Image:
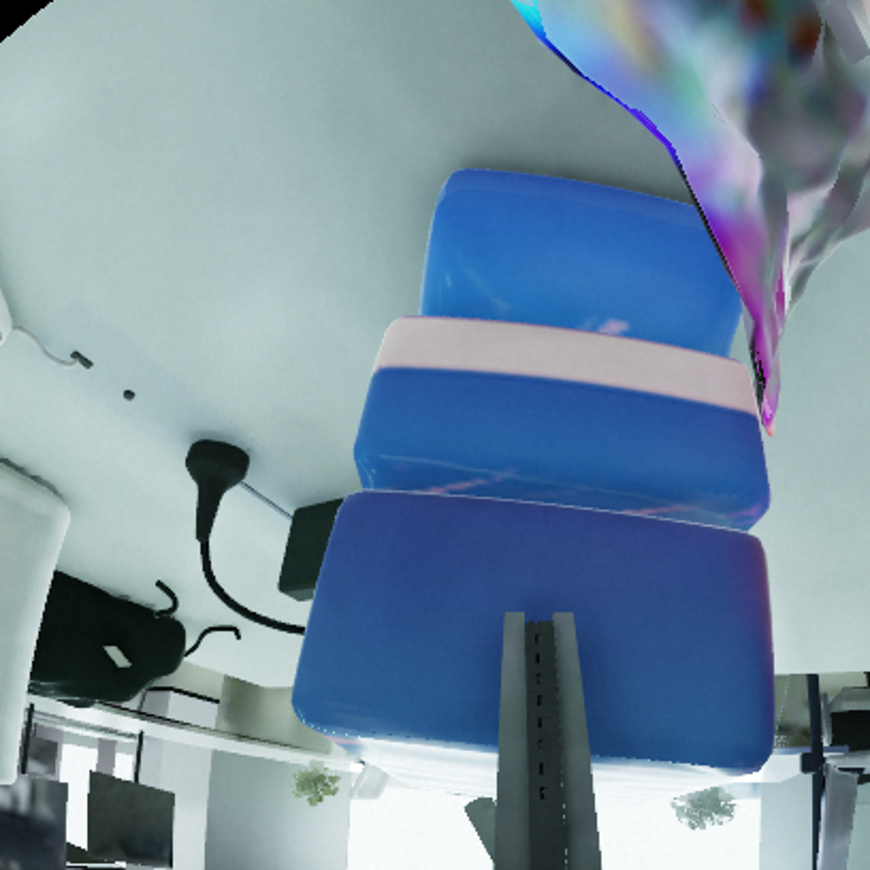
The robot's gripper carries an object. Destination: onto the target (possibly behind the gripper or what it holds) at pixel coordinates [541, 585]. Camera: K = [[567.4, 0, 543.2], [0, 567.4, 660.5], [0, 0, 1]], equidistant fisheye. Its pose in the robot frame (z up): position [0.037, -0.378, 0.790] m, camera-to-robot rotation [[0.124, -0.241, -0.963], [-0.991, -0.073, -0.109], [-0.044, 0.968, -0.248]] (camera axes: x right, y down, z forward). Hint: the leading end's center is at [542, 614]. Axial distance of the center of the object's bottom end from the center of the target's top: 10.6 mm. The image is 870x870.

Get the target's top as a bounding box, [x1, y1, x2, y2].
[368, 471, 759, 646]

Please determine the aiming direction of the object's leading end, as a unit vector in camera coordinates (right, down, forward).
[0.09, -0.95, 0.31]

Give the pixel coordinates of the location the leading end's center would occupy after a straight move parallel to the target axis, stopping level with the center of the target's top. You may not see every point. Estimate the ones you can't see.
[543, 585]

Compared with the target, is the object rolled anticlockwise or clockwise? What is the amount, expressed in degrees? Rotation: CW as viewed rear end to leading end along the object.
4 deg anticlockwise

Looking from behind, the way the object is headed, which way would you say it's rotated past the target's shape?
Counterclockwise.

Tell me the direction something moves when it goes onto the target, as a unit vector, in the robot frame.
[0.00, 0.00, -1.00]

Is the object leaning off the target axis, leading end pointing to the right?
Yes

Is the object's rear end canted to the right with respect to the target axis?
No

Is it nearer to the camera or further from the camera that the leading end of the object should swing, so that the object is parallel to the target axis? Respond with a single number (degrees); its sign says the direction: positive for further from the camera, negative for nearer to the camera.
-4

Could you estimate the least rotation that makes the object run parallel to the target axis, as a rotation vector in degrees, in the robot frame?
[3, -4, 0]
